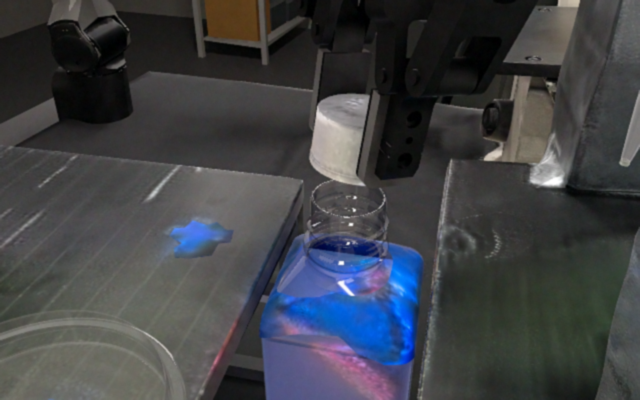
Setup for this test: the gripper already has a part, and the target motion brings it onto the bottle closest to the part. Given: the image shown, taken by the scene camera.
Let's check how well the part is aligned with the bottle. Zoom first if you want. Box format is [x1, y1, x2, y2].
[280, 90, 440, 250]
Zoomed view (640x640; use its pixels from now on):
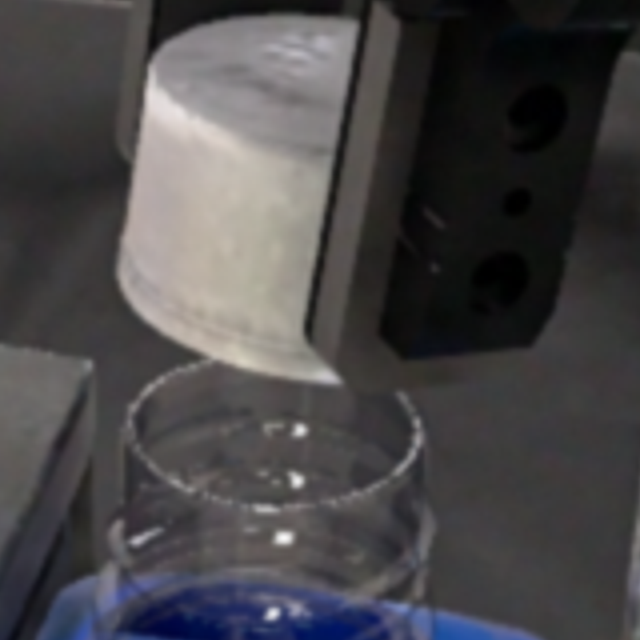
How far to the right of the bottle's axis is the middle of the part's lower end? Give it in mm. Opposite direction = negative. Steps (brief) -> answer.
Bottom at x=311, y=290, bottle at x=274, y=425
Gap along the axis ≈ 15.8 mm
Pushed straight on, it lands at x=306, y=419
Its miss has a component of 32.4 px to the right
Scale that way ≈ 9.24 px/mm
Offset = 32.4 / 9.24 = 3.5 mm
=> 3.5
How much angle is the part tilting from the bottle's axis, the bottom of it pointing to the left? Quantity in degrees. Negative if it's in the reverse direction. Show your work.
Bottom at x=311, y=290
20 mm back along its center line: x=336, y=112
If it were straight, that would be at x=316, y=113
The difference has a component of 20.2 px to the right
At about 9.96 px/mm, that's 20.2 / 9.96 = 2.0 mm
Its back end leans asin(2.0 / 20) = 6° that way, so its bottom points to the left
=> 6
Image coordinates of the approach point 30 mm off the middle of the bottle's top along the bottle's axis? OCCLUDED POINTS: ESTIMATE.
x=280, y=172
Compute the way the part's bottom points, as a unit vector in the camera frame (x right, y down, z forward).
[-0.10, 0.86, 0.50]
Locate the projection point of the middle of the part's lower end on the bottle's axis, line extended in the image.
x=277, y=295
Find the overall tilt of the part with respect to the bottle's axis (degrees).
6°
